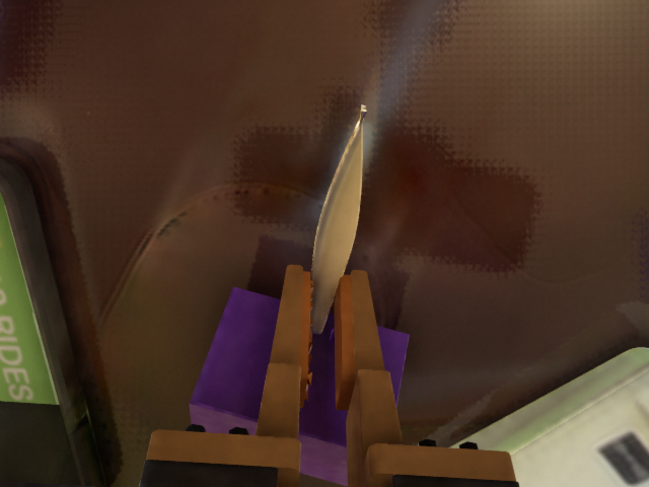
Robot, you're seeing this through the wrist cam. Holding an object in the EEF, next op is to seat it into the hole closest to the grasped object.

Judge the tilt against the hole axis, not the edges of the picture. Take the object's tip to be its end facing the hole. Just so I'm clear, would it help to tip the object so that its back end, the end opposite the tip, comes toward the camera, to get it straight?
Yes
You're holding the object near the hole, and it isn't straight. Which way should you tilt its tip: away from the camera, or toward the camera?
away
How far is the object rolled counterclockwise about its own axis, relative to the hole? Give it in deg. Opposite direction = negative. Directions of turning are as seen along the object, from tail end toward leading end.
9
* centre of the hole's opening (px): (346, 339)
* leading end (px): (314, 331)
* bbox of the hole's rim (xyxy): [328, 327, 364, 350]
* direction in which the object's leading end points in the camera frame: [-0.17, 0.80, 0.58]
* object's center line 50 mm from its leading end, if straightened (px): (340, 224)
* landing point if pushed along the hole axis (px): (312, 336)
